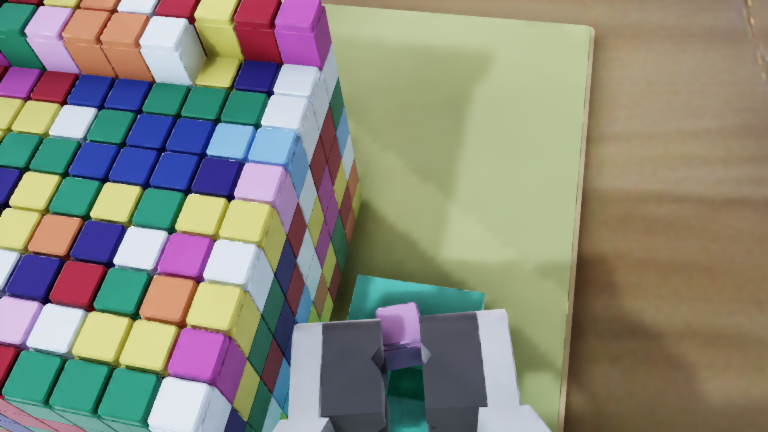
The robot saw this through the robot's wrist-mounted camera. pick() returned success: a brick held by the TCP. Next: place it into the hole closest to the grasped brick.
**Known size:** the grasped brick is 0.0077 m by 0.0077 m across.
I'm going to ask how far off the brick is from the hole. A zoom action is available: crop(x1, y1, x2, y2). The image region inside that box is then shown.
crop(340, 280, 480, 420)
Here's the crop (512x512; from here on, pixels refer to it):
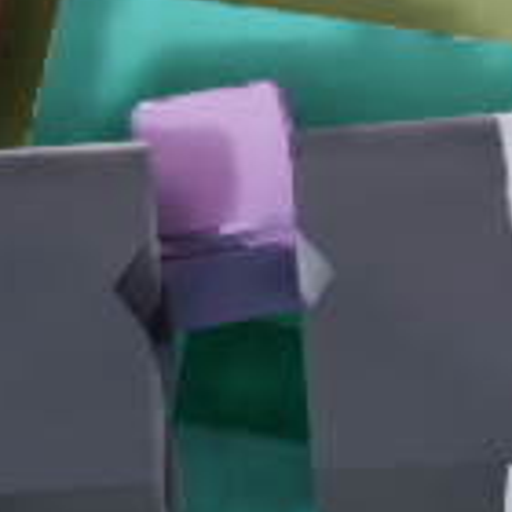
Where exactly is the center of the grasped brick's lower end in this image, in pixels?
(230, 250)
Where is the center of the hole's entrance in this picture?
(244, 352)
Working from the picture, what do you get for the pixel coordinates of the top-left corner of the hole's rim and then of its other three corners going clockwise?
(182, 265), (336, 290), (309, 443), (151, 416)
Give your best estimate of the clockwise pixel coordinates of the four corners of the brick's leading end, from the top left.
(145, 195), (290, 168), (319, 307), (168, 335)
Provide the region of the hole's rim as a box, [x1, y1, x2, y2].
[151, 265, 336, 443]
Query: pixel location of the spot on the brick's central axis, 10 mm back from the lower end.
(218, 170)
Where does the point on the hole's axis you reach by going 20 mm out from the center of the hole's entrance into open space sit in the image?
(220, 207)
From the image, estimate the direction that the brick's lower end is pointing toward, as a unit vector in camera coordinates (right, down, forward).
[0.08, 0.54, 0.84]
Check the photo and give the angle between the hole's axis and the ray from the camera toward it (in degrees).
19.4°
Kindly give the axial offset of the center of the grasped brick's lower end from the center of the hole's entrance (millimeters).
7.0 mm
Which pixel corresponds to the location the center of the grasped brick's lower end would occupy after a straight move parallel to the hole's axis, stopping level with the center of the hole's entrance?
(238, 299)
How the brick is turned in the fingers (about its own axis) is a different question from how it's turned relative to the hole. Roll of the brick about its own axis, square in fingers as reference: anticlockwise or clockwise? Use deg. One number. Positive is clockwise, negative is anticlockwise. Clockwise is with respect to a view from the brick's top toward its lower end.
-7.2
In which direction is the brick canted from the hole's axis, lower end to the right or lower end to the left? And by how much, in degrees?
left, 0.2°
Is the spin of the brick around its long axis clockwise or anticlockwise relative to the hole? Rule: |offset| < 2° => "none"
anticlockwise
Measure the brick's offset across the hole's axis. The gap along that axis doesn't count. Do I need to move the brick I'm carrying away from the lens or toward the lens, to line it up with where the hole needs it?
I need to move it toward the lens.
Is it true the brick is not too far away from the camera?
No
